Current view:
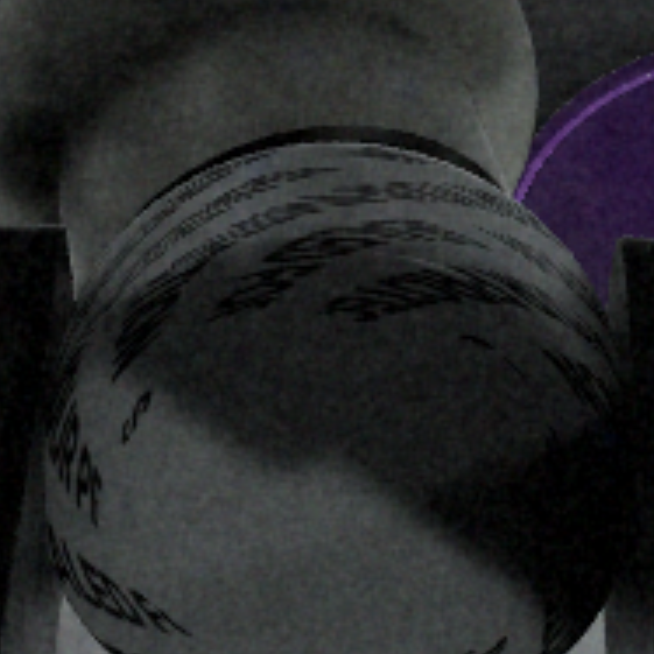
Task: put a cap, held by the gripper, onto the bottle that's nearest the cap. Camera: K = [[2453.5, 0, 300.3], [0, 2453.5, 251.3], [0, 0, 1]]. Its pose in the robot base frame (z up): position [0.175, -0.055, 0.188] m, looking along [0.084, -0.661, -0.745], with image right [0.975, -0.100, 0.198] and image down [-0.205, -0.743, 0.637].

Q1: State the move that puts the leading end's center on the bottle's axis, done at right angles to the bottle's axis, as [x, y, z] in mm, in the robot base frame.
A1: [-0.3, 0.3, 0.0]
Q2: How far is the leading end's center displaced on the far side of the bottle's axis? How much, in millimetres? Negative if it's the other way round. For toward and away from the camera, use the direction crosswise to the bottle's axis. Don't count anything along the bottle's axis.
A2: 0
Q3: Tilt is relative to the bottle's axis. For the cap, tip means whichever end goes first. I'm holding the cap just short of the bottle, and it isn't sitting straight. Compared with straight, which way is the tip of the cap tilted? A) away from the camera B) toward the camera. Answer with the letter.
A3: A
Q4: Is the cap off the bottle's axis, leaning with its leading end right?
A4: Yes
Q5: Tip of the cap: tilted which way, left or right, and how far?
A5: 10° to the right
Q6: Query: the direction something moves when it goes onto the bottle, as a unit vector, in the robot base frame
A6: [0.00, 0.00, -1.00]
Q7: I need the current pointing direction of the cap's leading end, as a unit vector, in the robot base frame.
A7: [0.20, -0.26, -0.94]
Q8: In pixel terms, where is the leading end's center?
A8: [338, 384]
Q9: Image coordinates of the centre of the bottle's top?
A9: [311, 306]
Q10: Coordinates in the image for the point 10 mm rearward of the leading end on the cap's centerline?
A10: [335, 458]
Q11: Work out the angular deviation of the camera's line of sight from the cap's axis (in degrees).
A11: 30°
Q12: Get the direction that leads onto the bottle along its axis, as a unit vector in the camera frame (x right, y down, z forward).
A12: [-0.20, -0.64, 0.75]
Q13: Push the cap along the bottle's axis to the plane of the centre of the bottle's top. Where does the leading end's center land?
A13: [315, 309]
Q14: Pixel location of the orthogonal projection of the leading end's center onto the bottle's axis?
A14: [334, 382]
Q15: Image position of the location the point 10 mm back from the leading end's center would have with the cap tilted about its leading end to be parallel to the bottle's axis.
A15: [369, 484]
